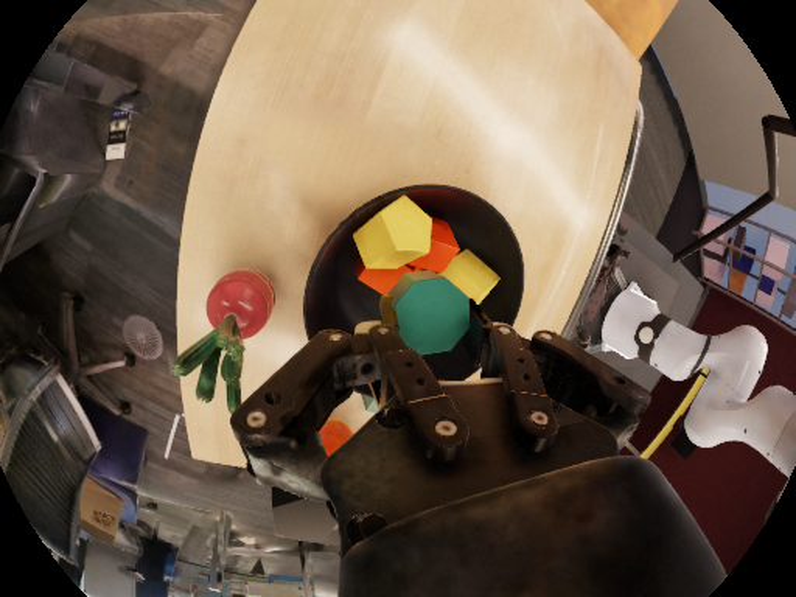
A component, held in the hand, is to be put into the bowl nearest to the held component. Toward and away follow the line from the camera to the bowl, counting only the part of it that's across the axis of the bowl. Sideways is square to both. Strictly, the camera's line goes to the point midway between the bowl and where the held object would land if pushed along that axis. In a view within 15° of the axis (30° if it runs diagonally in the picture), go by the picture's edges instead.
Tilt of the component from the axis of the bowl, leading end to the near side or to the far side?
Far side

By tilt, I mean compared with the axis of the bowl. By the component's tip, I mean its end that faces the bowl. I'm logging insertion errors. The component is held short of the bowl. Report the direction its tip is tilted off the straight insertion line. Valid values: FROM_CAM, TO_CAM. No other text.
FROM_CAM

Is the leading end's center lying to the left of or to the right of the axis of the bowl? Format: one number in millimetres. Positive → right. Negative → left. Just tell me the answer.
-1.5

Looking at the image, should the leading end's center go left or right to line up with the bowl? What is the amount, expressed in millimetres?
1.5 mm right

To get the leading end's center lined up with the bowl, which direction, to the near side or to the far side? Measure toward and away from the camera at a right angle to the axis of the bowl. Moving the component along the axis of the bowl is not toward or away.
Far side

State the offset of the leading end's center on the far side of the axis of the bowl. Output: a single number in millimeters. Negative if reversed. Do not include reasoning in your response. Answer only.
-22.5
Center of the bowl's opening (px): [428, 309]
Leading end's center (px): [419, 302]
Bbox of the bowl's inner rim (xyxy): [307, 187, 522, 399]
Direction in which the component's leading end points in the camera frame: [-0.11, -0.18, 0.98]
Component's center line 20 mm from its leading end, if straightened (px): [432, 317]
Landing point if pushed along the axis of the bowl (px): [408, 289]
